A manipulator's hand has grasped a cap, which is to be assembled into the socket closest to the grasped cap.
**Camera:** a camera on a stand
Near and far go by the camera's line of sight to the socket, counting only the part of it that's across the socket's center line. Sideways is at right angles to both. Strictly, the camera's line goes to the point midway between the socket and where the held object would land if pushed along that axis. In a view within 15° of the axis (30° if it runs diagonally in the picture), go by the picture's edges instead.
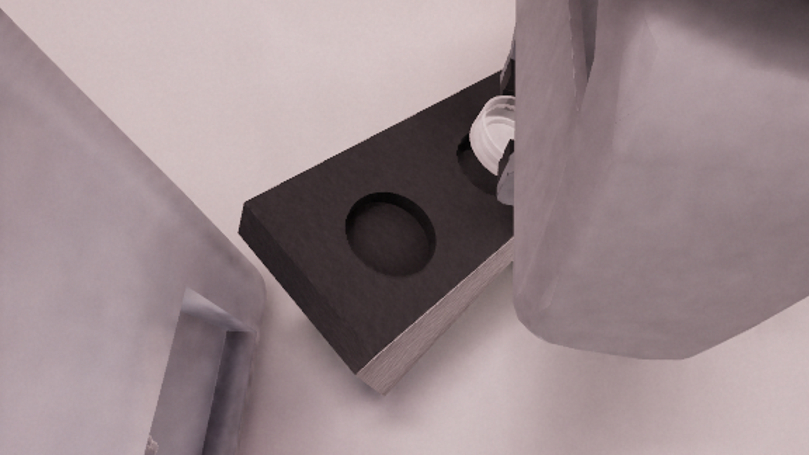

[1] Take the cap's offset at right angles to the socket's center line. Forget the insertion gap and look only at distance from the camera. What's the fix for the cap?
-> Move it away from the camera.
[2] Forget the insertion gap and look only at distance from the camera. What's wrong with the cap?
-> Too close to the camera.
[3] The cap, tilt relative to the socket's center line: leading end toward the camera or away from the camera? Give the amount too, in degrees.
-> 0.0°
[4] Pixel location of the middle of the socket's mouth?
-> (493, 163)
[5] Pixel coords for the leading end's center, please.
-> (505, 148)
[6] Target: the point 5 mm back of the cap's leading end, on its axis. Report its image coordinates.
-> (511, 140)
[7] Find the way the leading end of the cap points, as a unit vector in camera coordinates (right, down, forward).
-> [-0.41, 0.46, 0.79]
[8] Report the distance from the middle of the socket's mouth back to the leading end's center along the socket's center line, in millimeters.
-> 12.7
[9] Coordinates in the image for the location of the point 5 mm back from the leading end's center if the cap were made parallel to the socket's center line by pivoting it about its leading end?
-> (511, 140)
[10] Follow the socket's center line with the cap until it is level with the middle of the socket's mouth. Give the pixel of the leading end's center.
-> (489, 166)
